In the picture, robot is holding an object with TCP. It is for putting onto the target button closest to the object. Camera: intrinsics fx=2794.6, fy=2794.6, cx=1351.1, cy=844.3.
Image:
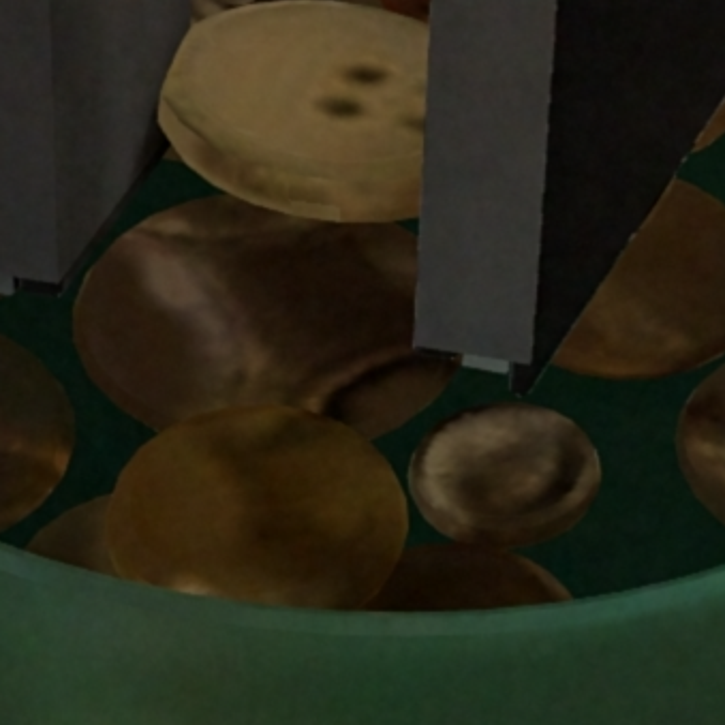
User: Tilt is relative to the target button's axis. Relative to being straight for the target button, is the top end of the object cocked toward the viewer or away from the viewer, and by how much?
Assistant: Away from the viewer, 6°
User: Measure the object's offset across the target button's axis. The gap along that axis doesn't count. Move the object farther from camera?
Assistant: No
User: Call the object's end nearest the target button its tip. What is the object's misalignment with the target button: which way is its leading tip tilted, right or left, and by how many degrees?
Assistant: Left, 2 degrees
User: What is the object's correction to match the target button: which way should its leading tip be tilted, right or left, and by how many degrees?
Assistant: Right, 2 degrees
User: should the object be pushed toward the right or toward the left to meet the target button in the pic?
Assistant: toward the left
